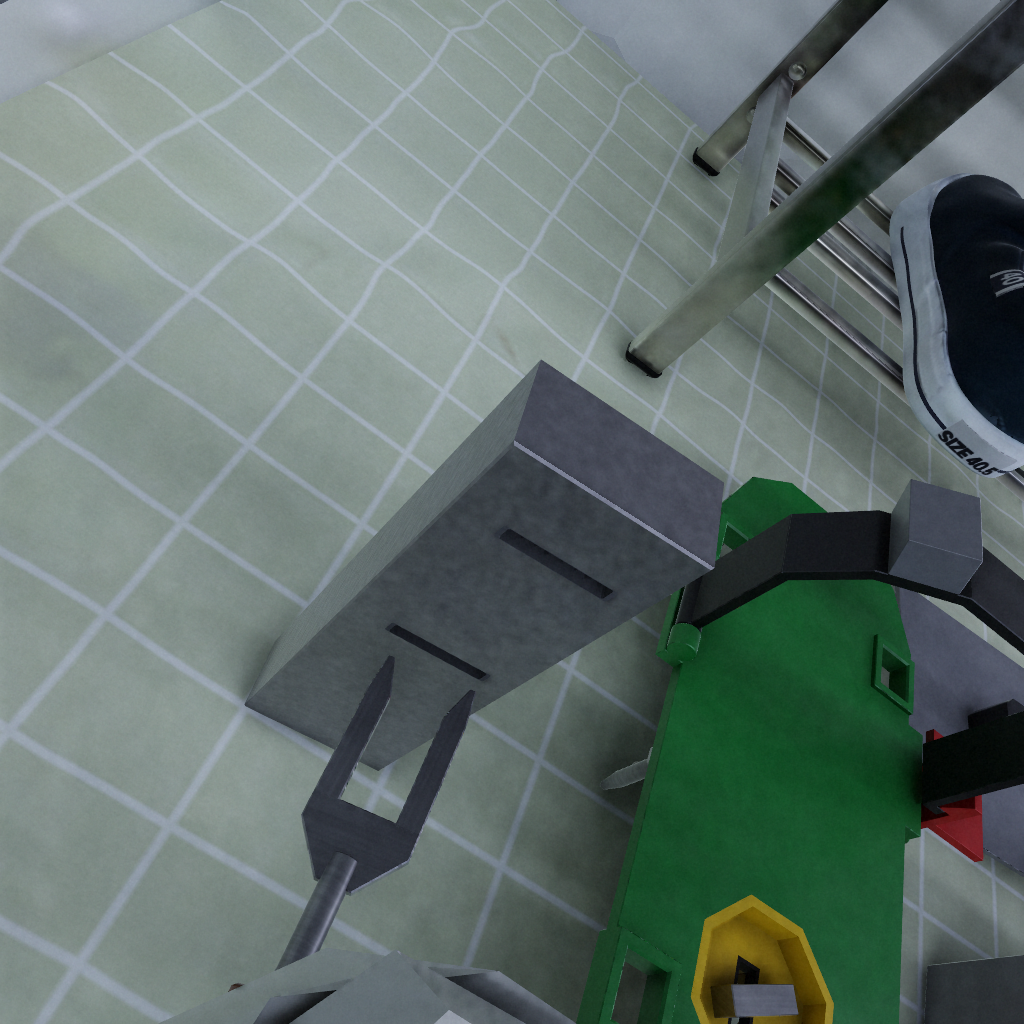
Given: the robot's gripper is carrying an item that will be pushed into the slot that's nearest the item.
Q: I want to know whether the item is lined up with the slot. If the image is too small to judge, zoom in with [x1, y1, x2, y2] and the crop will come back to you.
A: [120, 450, 690, 1020]
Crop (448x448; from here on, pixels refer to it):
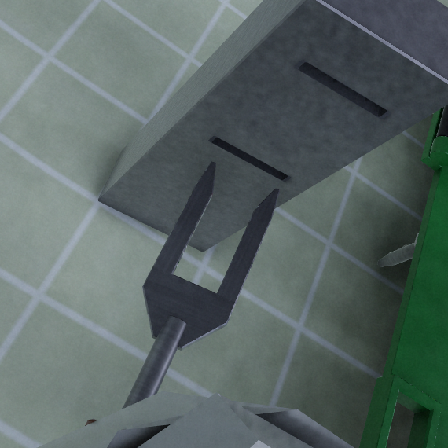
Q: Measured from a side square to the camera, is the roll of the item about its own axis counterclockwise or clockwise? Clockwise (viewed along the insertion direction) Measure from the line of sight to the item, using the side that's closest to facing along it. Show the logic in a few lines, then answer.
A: Across its leading end, its midline runs from (210, 162) to (280, 191)
Square to the camera, that would run from (211, 161) to (279, 193)
So it's rolled about 5° counterclockwise
Answer: counterclockwise
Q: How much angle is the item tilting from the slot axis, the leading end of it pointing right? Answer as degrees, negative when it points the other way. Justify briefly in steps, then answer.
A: Leading end at (245, 177)
50 mm back along its center line: (168, 339)
If it were straight, that would be at (188, 346)
The difference has a component of 20.8 px left
At about 3.99 px/mm, that's 20.8 / 3.99 = 5.2 mm
Its tail end leans asin(5.2 / 50) = 6° that way, so its leading end points right
Answer: 6
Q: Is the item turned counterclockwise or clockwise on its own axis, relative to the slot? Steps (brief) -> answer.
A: Across its leading end, its midline runs from (210, 162) to (280, 191)
Matched to the slot, that would run from (214, 156) to (275, 196)
So it's rolled about 21° counterclockwise
Answer: counterclockwise
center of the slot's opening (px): (250, 159)
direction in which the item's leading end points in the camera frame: [0.33, -0.70, 0.63]
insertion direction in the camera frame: [0.23, -0.74, 0.64]
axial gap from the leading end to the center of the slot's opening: 6.1 mm
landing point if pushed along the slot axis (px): (251, 159)
